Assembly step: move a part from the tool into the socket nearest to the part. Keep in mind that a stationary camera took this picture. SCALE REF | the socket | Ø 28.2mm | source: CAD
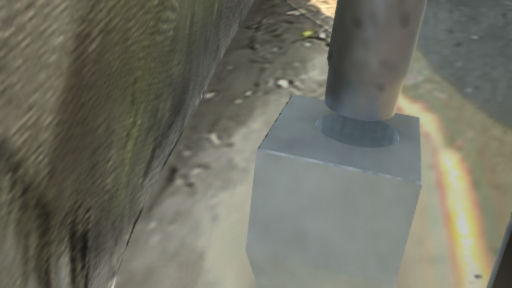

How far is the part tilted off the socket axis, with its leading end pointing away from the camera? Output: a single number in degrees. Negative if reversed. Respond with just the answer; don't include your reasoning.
1
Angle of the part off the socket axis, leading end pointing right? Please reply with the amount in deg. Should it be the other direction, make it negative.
-1
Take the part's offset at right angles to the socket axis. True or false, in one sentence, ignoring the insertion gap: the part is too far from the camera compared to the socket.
True, it is too far from the camera.
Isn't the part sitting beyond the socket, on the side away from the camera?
Yes
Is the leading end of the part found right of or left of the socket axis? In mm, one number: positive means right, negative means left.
-0.9
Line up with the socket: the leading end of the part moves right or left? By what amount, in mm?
Right, 0.9 mm
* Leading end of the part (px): [359, 106]
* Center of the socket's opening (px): [357, 129]
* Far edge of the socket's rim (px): [360, 114]
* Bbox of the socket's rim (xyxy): [315, 113, 399, 147]
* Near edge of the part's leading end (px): [356, 119]
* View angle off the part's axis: 69°
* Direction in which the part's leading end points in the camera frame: [-0.11, 0.89, 0.45]
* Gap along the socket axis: 7.8 mm
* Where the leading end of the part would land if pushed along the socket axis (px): [355, 126]
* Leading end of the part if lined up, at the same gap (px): [361, 108]
